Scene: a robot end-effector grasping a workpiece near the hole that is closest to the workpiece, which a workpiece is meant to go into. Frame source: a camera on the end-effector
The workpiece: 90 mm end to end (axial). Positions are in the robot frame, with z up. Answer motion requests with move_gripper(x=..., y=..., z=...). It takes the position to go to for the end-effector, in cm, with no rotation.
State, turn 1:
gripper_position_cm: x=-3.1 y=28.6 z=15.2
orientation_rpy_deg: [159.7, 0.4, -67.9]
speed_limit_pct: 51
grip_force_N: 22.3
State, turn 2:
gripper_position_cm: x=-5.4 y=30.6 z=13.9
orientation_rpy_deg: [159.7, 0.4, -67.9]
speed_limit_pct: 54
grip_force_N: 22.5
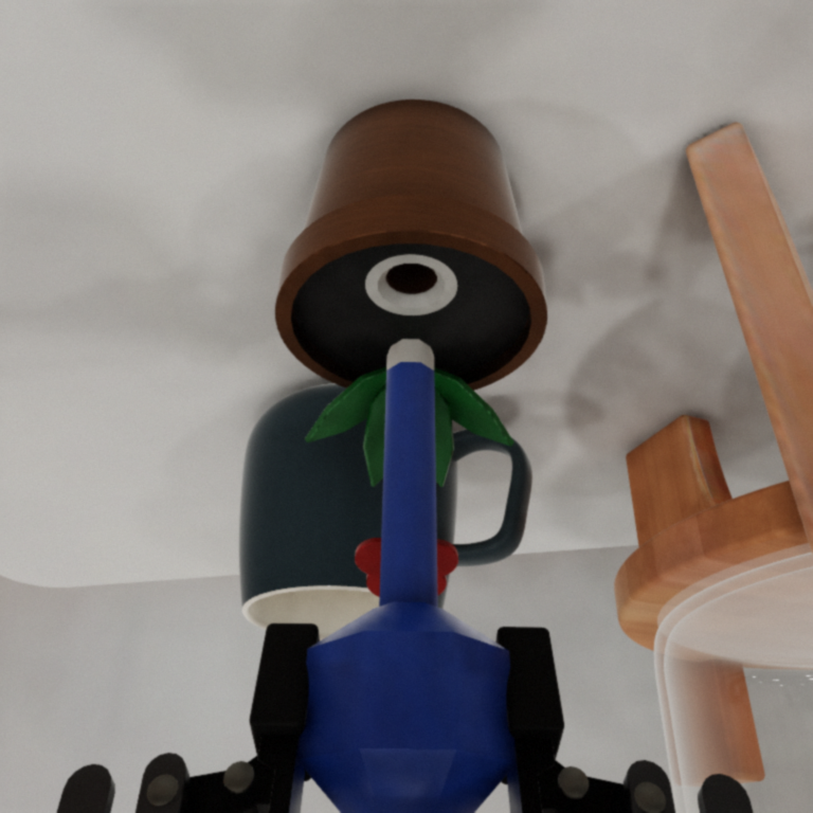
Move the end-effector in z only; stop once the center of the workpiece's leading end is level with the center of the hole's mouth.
move_gripper(x=-5.4, y=30.6, z=11.7)

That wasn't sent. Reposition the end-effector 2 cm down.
move_gripper(x=-5.4, y=30.6, z=11.9)

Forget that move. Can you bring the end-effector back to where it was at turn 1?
move_gripper(x=-3.1, y=28.6, z=15.2)
